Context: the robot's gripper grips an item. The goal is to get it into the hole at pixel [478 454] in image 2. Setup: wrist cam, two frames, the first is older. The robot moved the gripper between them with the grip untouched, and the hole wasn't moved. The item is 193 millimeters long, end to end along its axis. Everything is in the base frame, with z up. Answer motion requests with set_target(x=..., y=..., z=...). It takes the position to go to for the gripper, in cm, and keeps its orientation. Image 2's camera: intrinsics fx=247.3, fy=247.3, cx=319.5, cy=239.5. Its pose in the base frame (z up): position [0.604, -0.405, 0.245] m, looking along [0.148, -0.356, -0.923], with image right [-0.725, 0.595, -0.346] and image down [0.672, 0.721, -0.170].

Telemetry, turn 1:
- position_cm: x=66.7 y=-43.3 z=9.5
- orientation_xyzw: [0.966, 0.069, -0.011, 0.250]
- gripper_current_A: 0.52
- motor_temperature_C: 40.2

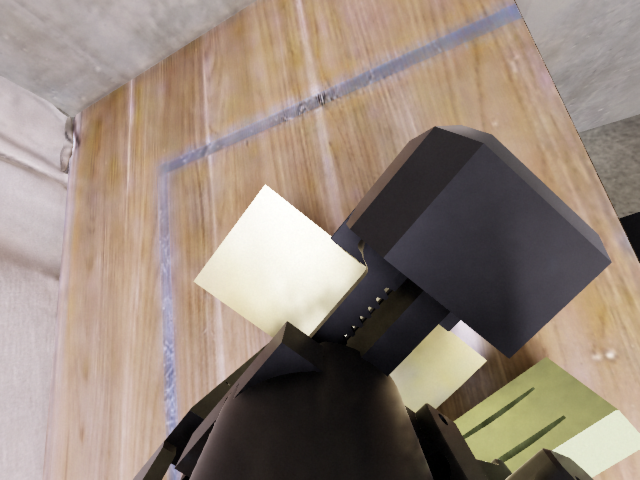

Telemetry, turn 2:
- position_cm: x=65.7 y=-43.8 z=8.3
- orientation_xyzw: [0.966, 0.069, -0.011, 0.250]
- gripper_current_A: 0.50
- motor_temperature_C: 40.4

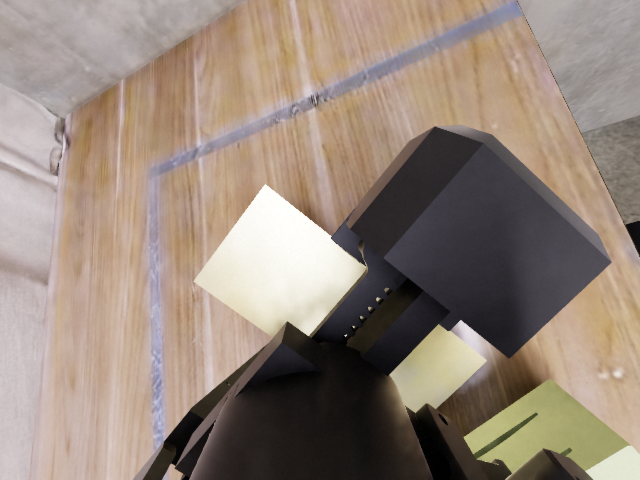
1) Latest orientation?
[0.966, 0.069, -0.011, 0.250]

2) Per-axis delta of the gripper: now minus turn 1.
x=-1.0 y=-0.5 z=-1.2

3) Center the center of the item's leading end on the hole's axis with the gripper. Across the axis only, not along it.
set_target(x=65.9, y=-42.3, z=11.5)
